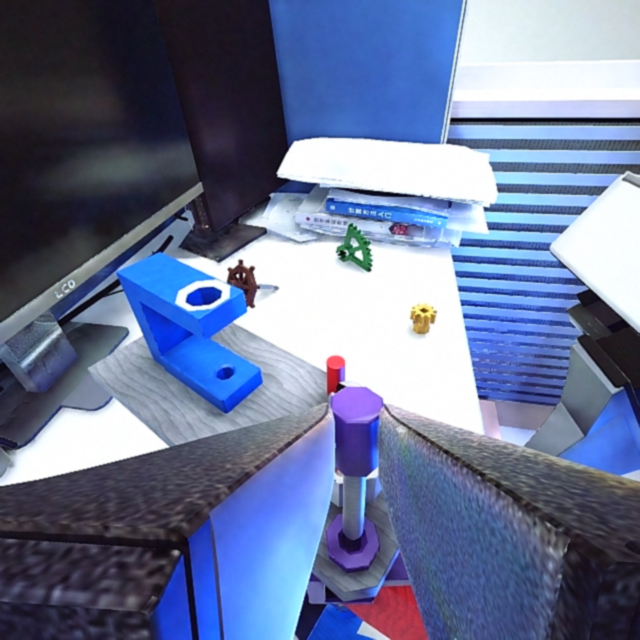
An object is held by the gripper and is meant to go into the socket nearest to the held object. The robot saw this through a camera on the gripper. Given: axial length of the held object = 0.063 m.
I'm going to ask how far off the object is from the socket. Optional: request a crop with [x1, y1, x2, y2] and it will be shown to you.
[300, 470, 400, 570]
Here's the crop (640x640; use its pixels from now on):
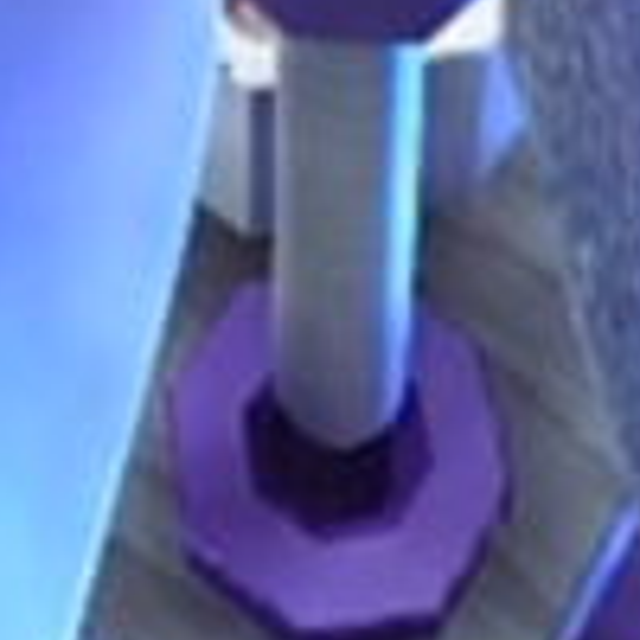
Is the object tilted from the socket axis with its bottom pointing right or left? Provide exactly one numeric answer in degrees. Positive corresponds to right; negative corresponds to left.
1
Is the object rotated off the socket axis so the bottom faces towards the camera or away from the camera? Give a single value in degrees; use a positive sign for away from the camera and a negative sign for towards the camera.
-7
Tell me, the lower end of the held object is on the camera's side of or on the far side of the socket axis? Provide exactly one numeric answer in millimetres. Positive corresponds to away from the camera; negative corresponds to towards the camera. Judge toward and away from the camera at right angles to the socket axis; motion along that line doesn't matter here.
0.5
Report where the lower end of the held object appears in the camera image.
[337, 412]
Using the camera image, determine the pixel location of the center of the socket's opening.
[337, 438]
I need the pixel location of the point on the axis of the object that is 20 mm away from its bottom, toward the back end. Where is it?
[344, 196]
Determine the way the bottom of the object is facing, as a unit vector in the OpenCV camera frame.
[0.03, 0.85, 0.53]
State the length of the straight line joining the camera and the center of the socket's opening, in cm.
15.1 cm
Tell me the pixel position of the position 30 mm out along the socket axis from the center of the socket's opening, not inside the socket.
[352, 174]
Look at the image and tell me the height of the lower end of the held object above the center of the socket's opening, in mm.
1.9
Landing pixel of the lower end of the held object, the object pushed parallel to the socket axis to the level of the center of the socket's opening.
[336, 427]
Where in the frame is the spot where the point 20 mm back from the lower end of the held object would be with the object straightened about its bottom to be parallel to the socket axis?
[347, 242]
